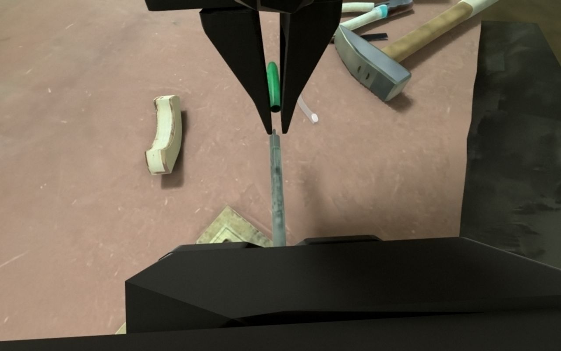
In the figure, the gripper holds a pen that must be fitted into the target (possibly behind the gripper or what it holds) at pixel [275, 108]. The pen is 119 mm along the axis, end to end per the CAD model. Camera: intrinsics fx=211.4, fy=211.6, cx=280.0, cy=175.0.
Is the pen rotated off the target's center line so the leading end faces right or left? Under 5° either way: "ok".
ok
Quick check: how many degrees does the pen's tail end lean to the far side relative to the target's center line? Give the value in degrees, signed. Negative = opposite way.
-3
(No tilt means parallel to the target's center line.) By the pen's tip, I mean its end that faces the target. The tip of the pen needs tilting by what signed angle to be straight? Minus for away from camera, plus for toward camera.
+3°
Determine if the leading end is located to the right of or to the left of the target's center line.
left
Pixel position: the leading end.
[274, 129]
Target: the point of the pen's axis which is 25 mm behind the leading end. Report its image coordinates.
[275, 159]
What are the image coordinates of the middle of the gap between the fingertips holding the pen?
[280, 263]
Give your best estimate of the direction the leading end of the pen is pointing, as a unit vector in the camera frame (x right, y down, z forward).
[-0.05, -0.90, 0.43]
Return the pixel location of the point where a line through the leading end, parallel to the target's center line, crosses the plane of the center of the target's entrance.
[272, 108]
